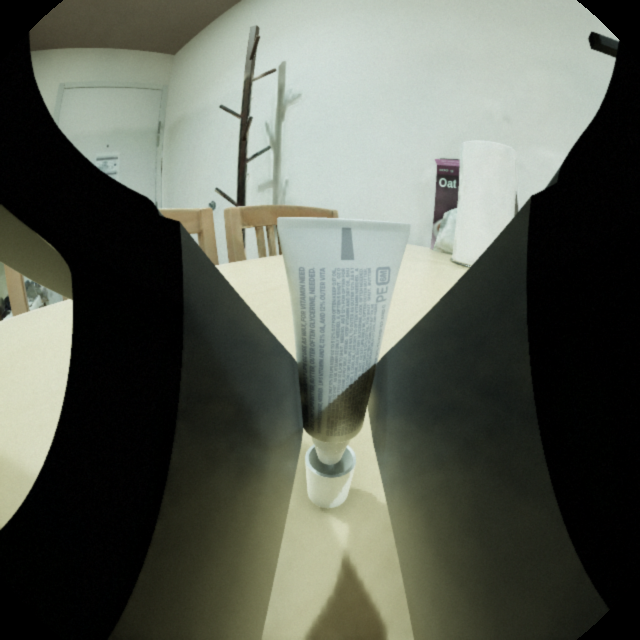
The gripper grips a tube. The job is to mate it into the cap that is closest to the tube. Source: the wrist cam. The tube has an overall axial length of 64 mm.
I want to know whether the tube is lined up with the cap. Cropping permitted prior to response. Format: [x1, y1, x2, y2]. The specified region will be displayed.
[250, 360, 390, 500]
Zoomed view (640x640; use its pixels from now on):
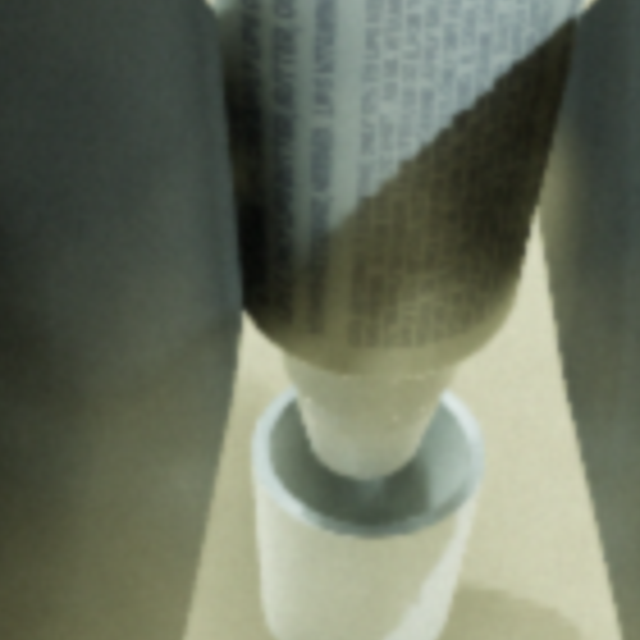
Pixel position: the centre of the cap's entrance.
[369, 447]
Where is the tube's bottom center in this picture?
[363, 441]
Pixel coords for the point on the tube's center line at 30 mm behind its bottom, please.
[395, 74]
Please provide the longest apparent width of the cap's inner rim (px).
200 px
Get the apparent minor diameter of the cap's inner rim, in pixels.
145 px
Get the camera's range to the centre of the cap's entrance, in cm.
8.6 cm
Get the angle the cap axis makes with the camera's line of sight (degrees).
40.6°
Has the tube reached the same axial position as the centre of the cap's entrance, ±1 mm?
yes
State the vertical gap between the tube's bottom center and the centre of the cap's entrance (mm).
0.9 mm
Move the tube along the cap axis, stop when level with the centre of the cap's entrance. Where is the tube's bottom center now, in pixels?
[362, 449]
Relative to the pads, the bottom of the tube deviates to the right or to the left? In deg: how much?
left, 3.4°
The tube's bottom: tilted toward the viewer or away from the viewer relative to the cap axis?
away
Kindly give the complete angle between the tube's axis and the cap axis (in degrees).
4.3°
